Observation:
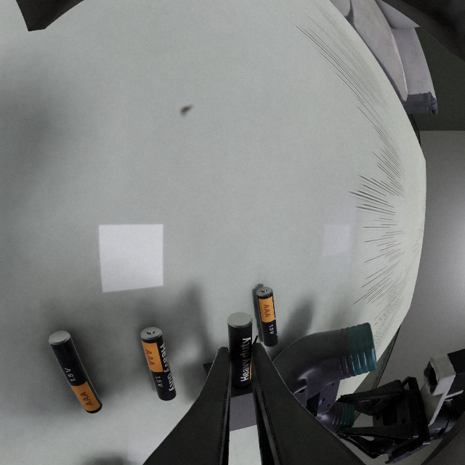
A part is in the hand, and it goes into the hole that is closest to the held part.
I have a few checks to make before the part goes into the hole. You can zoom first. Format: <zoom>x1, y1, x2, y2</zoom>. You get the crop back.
<zoom>200, 310, 300, 410</zoom>
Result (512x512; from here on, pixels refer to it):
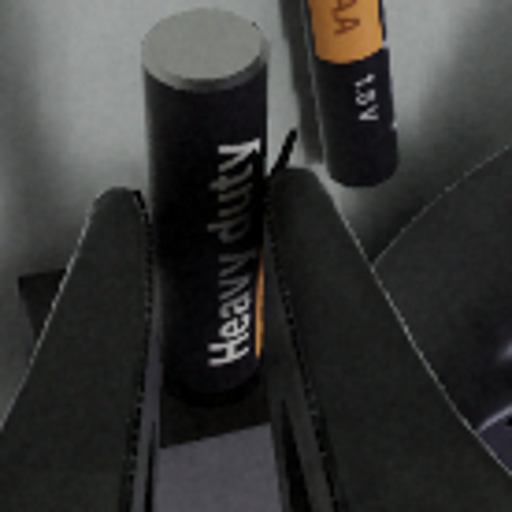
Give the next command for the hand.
Tilt the part's back end 9 deg farther from the camera, pivoting on its leading end. Then guide it straight in.
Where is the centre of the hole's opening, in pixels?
(210, 370)
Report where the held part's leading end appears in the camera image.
(210, 360)
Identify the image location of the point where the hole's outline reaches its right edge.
(262, 370)
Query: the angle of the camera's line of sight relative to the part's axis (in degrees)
34
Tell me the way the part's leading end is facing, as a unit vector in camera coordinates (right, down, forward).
[0.03, 0.95, 0.32]
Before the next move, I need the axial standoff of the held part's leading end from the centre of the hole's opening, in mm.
1.3
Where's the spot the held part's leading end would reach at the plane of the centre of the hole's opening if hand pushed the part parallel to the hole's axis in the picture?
(210, 369)
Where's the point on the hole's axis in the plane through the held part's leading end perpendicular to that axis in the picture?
(210, 362)
